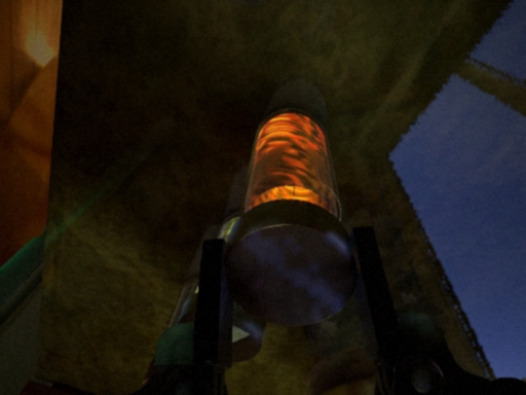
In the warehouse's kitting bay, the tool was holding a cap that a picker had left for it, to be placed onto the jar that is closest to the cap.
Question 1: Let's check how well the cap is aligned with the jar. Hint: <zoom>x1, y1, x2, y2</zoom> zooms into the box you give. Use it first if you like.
<zoom>200, 130, 430, 360</zoom>
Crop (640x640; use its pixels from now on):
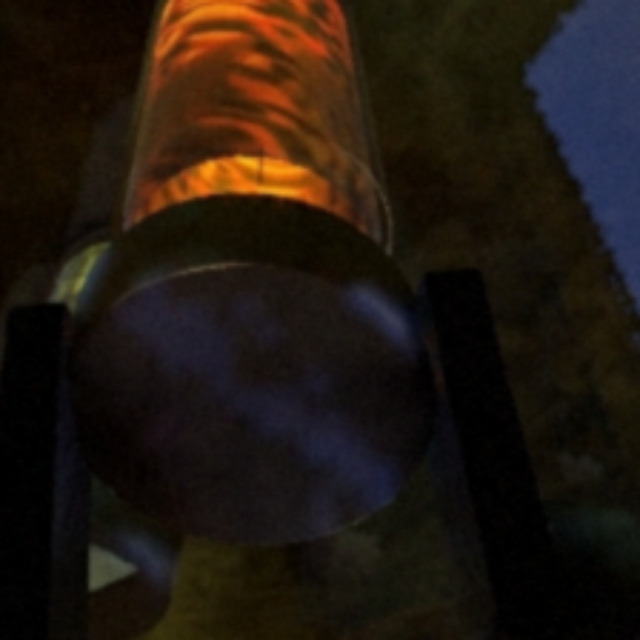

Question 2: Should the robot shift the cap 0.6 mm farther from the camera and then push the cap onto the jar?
No. That move goes the wrong way. Tilt the cap's back end 5 deg farther from the camera, pivoting on its leading end. Shift the cap 0.6 mm closer to the camera. Then slide it straight on.
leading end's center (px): (244, 345)
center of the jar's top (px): (247, 300)
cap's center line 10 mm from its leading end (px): (243, 397)
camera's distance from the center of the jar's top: 12.3 cm
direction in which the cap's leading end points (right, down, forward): [0.09, -0.48, 0.87]
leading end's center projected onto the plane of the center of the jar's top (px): (247, 303)
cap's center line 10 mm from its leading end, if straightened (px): (241, 403)
